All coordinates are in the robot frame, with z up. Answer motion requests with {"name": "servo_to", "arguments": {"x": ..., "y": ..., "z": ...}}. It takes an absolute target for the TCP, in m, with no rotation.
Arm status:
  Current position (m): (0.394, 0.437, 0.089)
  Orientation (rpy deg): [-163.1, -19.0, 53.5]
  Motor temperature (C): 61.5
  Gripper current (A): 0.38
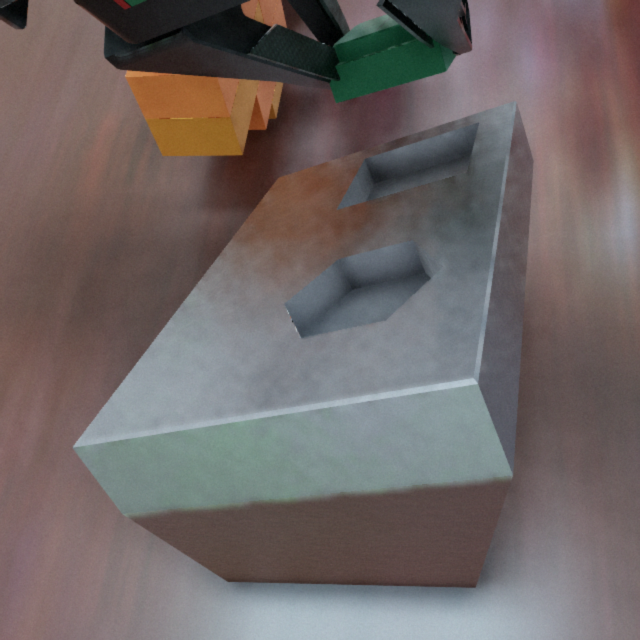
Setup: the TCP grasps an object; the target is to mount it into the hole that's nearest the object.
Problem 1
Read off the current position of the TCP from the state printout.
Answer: (0.394, 0.437, 0.089)
